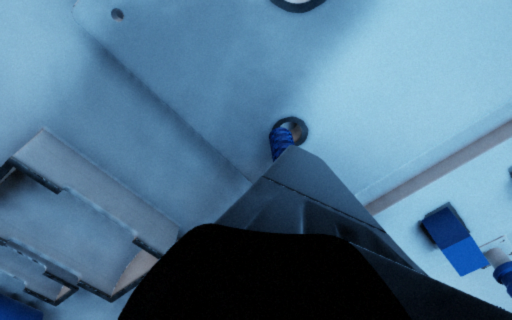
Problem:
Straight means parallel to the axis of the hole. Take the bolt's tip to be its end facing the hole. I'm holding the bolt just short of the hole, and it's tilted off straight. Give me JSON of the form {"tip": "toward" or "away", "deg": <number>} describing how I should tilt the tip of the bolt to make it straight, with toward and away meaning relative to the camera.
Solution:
{"tip": "away", "deg": 9}
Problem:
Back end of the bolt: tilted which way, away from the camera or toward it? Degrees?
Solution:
Away from the camera, 9°
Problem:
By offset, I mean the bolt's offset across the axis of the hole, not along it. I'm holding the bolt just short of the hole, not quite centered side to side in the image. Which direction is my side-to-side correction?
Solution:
Rightward.
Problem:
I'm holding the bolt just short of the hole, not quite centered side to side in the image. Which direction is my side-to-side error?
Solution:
Leftward.
